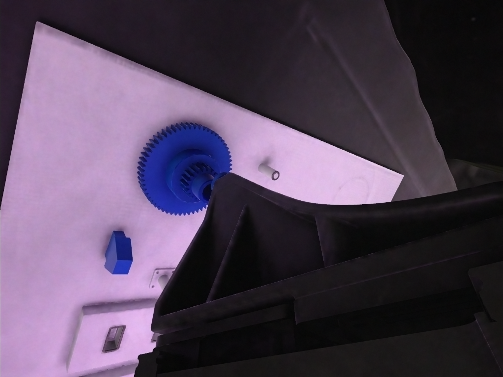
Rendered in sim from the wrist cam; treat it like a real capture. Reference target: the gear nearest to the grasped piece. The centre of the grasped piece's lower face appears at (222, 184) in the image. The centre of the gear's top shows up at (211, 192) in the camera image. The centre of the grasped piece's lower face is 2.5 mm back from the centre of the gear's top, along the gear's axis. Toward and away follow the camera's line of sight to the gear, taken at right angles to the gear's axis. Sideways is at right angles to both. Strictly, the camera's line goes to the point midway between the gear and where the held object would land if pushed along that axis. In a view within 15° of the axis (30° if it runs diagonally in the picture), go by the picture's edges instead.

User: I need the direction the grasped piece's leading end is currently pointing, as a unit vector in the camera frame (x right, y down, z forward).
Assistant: [-0.51, -0.35, 0.78]

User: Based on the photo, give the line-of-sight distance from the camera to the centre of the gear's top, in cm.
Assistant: 16.5 cm

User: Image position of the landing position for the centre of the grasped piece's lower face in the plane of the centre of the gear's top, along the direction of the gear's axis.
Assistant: (220, 182)

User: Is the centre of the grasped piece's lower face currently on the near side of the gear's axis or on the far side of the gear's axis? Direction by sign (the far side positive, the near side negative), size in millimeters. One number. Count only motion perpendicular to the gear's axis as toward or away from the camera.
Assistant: +0.5
